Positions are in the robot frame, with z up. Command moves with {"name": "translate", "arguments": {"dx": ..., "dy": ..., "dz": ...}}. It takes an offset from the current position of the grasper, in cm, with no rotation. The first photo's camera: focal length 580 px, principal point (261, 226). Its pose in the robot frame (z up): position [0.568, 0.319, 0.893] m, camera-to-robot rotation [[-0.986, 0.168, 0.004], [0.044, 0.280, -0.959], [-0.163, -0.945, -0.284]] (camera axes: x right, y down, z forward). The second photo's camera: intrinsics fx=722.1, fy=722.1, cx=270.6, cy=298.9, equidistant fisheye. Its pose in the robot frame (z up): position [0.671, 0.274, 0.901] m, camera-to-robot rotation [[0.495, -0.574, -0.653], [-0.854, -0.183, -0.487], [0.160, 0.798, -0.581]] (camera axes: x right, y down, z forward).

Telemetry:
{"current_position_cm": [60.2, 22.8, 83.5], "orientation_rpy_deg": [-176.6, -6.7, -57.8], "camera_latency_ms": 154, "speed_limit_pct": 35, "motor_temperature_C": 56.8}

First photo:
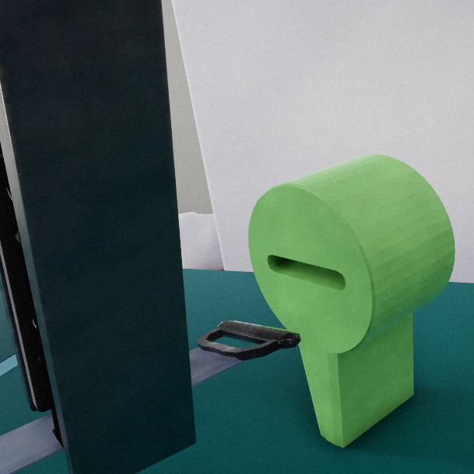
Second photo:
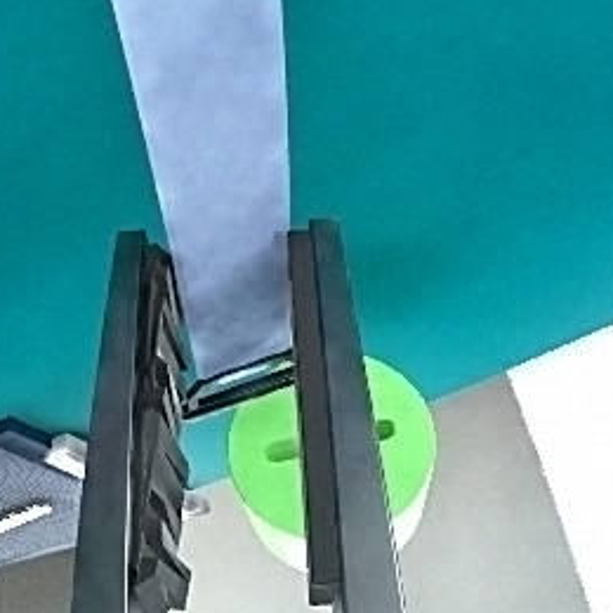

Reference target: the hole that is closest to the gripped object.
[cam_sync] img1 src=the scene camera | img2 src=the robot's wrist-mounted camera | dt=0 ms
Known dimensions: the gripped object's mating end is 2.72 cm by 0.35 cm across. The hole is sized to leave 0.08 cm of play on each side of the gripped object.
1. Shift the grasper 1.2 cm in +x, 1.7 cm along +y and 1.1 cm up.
{"name": "translate", "arguments": {"dx": 1.2, "dy": 1.7, "dz": 1.1}}
